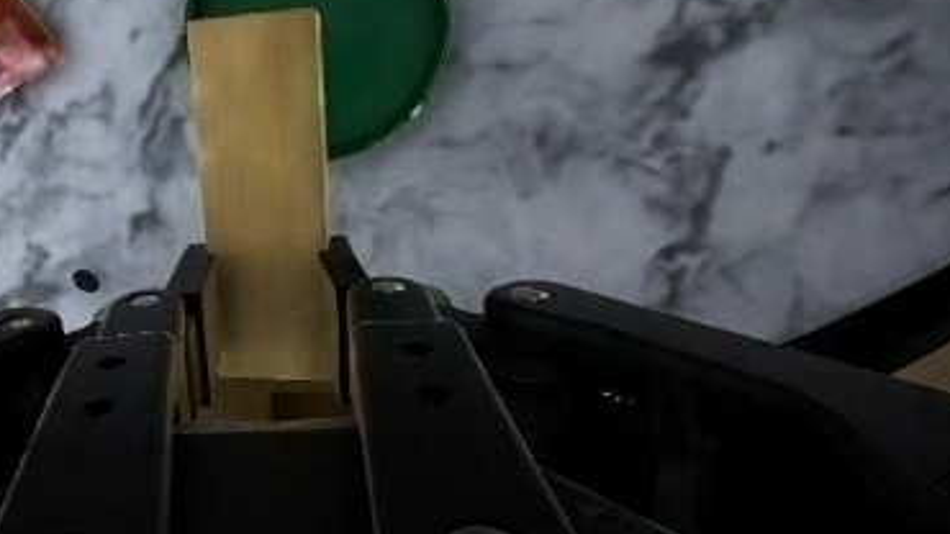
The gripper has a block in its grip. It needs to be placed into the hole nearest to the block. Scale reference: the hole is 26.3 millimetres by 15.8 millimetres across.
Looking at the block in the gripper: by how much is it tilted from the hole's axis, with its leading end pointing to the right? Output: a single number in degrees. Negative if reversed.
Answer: 0
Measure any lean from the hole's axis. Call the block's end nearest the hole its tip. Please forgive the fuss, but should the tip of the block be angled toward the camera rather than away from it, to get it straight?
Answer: No
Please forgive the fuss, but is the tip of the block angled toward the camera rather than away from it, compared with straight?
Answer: Yes
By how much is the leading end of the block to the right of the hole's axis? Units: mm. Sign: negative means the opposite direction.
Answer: -9
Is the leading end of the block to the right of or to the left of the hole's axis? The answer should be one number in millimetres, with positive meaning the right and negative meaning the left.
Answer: -9
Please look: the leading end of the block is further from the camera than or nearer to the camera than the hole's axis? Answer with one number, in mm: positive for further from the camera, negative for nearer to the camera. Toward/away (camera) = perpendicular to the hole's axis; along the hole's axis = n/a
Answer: -7
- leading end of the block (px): (279, 363)
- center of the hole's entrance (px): (319, 415)
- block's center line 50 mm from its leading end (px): (263, 143)
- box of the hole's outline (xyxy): [265, 391, 376, 441]
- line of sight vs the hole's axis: 44°
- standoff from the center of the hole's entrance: 23 mm
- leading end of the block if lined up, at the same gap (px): (316, 341)
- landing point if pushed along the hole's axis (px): (284, 438)
